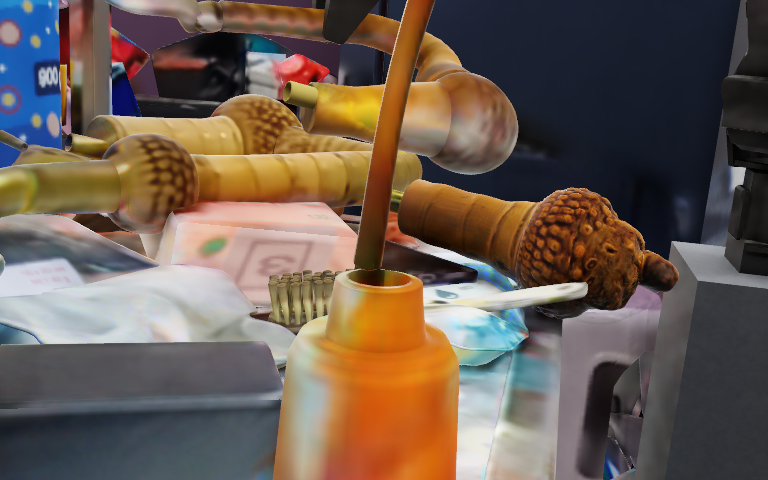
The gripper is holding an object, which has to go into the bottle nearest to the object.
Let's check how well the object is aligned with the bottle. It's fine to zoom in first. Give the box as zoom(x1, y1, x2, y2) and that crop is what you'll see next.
zoom(270, 150, 420, 300)
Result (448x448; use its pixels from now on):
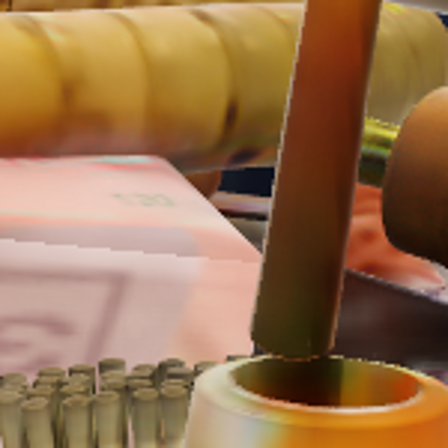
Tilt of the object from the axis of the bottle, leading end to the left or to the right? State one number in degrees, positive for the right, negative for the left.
-8.3
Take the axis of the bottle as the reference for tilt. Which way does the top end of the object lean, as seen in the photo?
Right
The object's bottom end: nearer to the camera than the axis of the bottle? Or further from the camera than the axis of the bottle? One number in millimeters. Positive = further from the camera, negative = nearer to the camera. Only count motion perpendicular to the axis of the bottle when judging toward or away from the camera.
4.2
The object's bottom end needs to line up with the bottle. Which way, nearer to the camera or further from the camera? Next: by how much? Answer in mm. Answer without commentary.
4.2 mm nearer
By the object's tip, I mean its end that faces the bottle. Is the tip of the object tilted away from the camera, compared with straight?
Yes
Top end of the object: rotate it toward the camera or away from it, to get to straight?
Away
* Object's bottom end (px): (288, 349)
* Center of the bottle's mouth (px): (326, 381)
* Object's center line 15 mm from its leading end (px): (327, 173)
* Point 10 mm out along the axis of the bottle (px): (335, 258)
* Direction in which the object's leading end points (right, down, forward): [-0.21, 0.93, 0.29]
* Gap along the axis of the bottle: 1.2 mm
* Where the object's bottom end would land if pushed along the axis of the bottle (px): (287, 364)
